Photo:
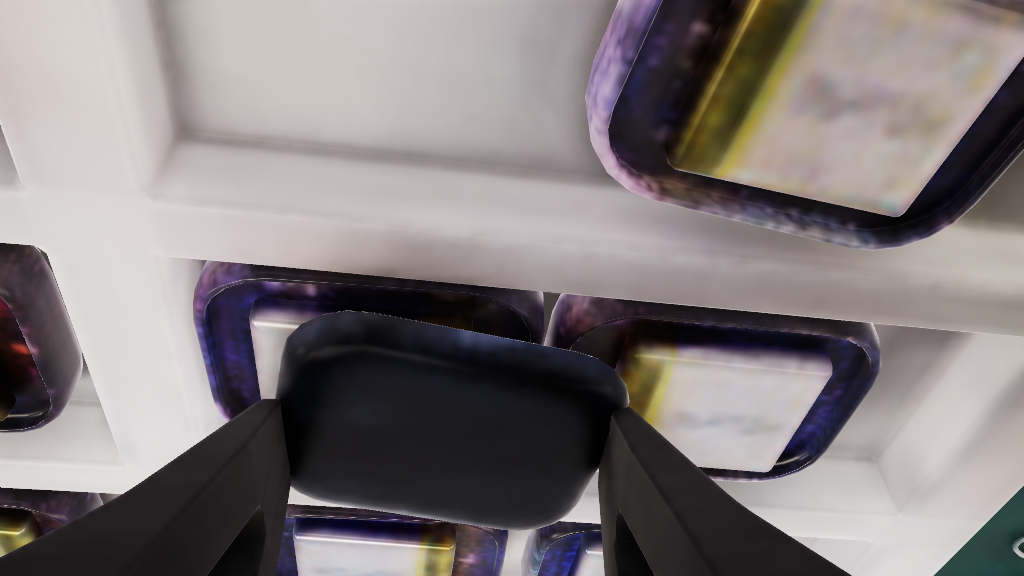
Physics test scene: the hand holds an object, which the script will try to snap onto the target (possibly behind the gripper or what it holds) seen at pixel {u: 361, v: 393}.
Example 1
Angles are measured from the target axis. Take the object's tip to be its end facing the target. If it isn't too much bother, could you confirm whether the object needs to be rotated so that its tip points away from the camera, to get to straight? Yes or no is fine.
No
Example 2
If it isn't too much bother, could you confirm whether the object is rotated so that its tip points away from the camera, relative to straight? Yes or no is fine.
Yes
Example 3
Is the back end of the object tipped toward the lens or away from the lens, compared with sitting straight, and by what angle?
Toward the lens, 4°
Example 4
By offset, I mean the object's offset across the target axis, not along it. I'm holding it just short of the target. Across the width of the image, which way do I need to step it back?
To the left.
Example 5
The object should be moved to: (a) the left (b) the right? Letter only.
a
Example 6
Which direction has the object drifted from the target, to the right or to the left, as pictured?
It has drifted to the right.
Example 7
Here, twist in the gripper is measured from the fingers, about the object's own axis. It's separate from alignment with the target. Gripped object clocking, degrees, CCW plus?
-12°
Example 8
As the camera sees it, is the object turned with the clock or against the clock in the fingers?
with
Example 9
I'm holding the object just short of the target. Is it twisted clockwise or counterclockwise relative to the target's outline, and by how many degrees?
Clockwise, 8 degrees.
